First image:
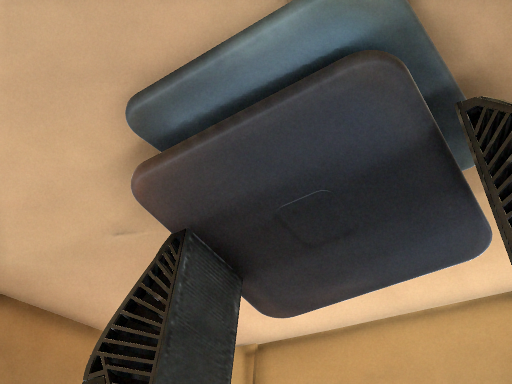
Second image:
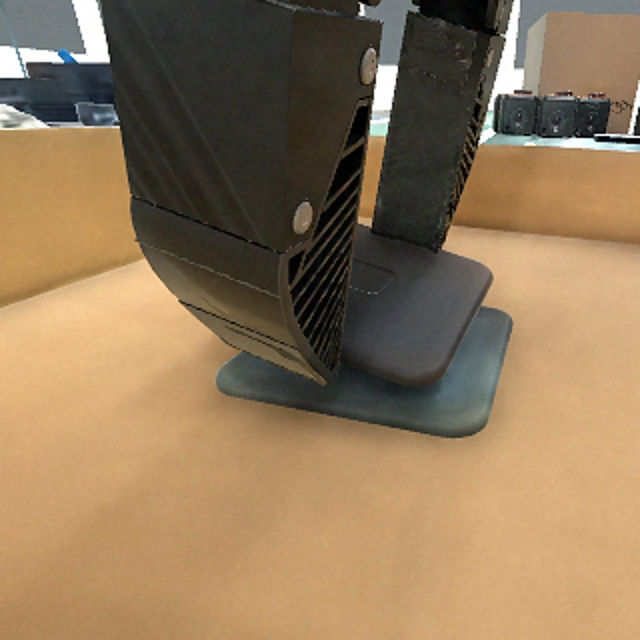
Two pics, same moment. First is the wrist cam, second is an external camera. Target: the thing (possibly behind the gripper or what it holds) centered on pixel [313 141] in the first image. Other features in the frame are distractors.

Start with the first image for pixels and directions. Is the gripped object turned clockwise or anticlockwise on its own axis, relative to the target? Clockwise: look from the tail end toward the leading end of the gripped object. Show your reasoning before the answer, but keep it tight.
Across its leading end, its midline runs from (203, 256) to (453, 155)
Matched to the target, that would run from (208, 260) to (450, 150)
So it's rolled about 3° clockwise
Answer: clockwise
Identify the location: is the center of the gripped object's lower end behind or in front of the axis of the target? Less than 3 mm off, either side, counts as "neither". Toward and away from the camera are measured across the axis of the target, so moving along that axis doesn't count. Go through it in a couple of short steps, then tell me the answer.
The first image: leading end at (315, 211), target at (313, 141)
The second image: leading end at (359, 283), target at (384, 337)
Let g be the gap along the axis, d the offset away from the first image's camera, and s the offset to the right in the first image
s ≈ -0.5 mm
In the first image it looks 18.6 mm out along the axis: 0.77 g + 0.63 d = 18.6
In the second image it looks -7.2 mm across the axis (right is positive): -0.64 d - 0.77 s = -7.2
Solving: g = 14.5 mm, d = 11.9 mm
Answer: behind
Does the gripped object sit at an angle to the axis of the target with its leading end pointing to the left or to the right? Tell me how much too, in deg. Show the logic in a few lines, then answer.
Leading end at (315, 211)
10 mm back along its center line: (317, 240)
If it were straight, that would be at (317, 244)
The difference has a component of 0.3 px to the left
At about 3.97 px/mm, that's 0.3 / 3.97 = 0.1 mm
Its tail end leans asin(0.1 / 10) = 1° that way, so its leading end points to the right
Answer: 1° right
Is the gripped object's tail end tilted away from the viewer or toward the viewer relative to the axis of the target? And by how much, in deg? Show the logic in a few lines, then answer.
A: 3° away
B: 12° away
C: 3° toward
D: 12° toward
If it were straight, the gripped object would be seen about 58° from end-on
It's seen about 46° from end-on
Its tail end leans 58 - 46 = 12° toward the viewer, so its leading end points away from the viewer
Answer: D
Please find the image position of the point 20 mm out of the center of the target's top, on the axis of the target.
(317, 205)
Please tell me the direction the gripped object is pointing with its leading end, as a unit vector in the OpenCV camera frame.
[0.04, -0.69, 0.72]
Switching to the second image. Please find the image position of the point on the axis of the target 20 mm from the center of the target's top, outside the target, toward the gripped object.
(383, 276)
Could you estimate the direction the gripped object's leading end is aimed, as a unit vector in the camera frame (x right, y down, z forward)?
[-0.19, 0.80, 0.57]
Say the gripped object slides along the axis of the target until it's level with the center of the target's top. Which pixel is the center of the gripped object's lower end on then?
(361, 325)
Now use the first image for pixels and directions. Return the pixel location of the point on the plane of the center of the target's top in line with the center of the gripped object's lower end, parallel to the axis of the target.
(313, 168)
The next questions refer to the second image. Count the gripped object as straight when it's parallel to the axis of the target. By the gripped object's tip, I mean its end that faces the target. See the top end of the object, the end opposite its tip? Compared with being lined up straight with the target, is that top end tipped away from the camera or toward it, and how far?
Toward the camera, 9 degrees.
